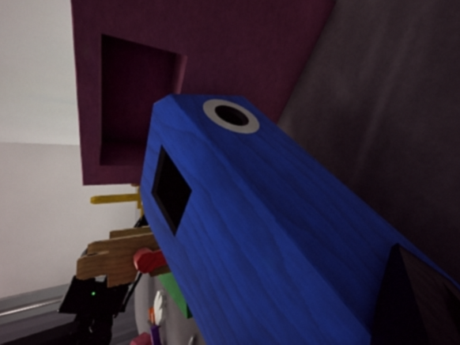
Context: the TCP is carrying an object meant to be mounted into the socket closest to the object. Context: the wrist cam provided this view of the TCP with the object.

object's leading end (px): [180, 147]
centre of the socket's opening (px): [140, 115]
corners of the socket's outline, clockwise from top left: [98, 32], [187, 56], [165, 165], [99, 165]
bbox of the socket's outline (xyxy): [98, 32, 187, 165]
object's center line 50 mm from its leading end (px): [260, 257]
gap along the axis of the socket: 2.36 cm
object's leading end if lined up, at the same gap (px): [144, 146]
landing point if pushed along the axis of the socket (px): [170, 118]
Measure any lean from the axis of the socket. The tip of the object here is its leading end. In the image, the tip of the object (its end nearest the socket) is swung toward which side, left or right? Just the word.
left
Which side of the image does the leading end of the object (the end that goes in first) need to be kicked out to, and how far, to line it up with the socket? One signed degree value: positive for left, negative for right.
-14°
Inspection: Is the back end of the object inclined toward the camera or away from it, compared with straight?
The back end is inclined 10° away from the camera.
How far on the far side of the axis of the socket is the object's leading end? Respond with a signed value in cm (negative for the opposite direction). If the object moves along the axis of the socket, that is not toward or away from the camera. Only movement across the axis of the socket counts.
+0.41
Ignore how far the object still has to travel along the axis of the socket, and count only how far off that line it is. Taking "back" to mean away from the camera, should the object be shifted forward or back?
forward
